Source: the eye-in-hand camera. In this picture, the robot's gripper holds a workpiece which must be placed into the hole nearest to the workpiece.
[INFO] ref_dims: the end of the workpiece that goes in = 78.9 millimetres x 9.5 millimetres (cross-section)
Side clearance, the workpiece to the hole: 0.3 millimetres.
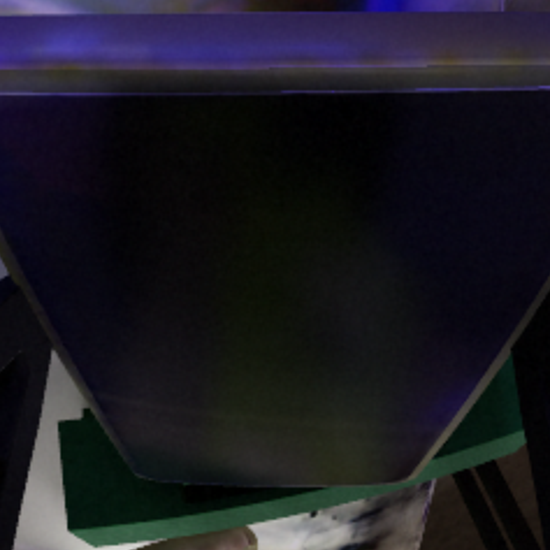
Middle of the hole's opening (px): [316, 462]
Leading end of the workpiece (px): [274, 472]
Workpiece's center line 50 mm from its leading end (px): [278, 420]
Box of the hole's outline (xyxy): [176, 413, 450, 505]
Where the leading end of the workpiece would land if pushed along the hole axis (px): [274, 472]

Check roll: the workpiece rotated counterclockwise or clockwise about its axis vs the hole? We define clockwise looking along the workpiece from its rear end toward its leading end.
Clockwise

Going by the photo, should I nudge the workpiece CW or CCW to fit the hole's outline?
Nudge it 14° CCW.

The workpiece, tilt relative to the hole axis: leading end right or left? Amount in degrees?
Left, 1 degree

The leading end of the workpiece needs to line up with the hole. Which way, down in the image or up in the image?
Up

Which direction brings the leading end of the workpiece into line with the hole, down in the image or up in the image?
Up
